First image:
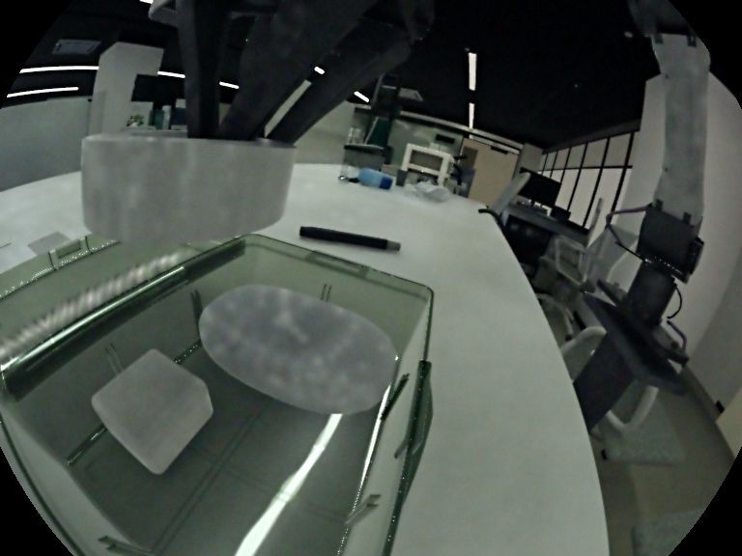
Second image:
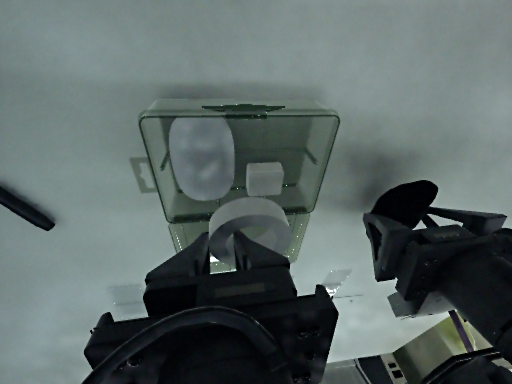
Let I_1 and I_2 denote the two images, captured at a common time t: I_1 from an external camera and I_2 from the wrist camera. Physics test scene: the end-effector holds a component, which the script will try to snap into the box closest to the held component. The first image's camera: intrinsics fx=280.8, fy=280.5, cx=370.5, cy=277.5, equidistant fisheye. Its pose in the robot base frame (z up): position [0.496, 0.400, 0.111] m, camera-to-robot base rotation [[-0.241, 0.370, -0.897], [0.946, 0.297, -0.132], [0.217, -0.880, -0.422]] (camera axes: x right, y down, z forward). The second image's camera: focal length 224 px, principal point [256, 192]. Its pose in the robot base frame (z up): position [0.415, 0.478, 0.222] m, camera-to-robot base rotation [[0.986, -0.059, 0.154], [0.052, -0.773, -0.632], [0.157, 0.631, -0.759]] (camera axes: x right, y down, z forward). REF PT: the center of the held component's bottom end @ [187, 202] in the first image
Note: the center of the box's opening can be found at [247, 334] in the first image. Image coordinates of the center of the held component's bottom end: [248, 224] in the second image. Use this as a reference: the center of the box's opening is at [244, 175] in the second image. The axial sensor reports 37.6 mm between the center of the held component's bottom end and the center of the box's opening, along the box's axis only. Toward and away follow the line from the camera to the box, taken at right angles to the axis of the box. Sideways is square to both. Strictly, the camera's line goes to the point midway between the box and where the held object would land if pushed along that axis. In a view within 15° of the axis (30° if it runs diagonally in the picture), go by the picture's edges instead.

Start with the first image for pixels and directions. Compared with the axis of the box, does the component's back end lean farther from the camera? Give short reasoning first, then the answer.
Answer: If it were straight, the component would be seen about 77° from end-on
It's seen about 74° from end-on
Its back end leans 77 - 74 = 3° closer to the camera, so its leading end points farther from the camera
So: No
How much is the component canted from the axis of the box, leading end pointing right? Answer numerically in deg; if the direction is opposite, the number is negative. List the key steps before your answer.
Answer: Leading end at [187, 202]
20 mm back along its center line: [194, 137]
If it were straight, that would be at [192, 137]
The difference has a component of 2.4 px right
At about 3.2 px/mm, that's 2.4 / 3.2 = 0.7 mm
Its back end leans asin(0.7 / 20) = 2° that way, so its leading end points left
So: -2
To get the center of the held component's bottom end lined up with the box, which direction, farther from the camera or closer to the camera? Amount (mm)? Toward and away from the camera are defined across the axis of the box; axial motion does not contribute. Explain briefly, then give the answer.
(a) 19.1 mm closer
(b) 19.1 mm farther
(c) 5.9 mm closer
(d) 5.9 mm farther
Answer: The first image: leading end at [187, 202], box at [247, 334]
The second image: leading end at [248, 224], box at [244, 175]
Let g be the gap along the axis, d the offset away from the first image's camera, and s the offset to the right in the first image
s ≈ -18.4 mm
In the first image it looks 39.5 mm out along the axis: 0.77 g + 0.63 d + 0.08 s = 39.5
In the second image it looks -5.9 mm across the axis (right is positive): -0.84 d - 0.55 s = -5.9
Solving: g = 37.6 mm, d = 19.1 mm
So: a
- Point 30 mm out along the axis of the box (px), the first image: [247, 246]
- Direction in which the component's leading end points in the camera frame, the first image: [-0.27, 0.86, 0.43]
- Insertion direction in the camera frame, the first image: [-0.22, 0.88, 0.42]
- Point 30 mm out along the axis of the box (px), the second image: [249, 196]
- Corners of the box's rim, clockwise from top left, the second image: [138, 117], [340, 116], [312, 212], [168, 223]
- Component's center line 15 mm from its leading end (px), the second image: [250, 237]
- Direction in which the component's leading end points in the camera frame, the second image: [-0.16, -0.59, 0.79]
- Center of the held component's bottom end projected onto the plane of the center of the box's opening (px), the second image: [243, 197]
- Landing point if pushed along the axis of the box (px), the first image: [192, 305]
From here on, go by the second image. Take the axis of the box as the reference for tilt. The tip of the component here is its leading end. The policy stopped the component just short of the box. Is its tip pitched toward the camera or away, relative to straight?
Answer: Its tip is pitched away from the camera.
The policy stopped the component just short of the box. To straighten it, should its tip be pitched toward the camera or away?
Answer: Its tip should be pitched toward the camera.
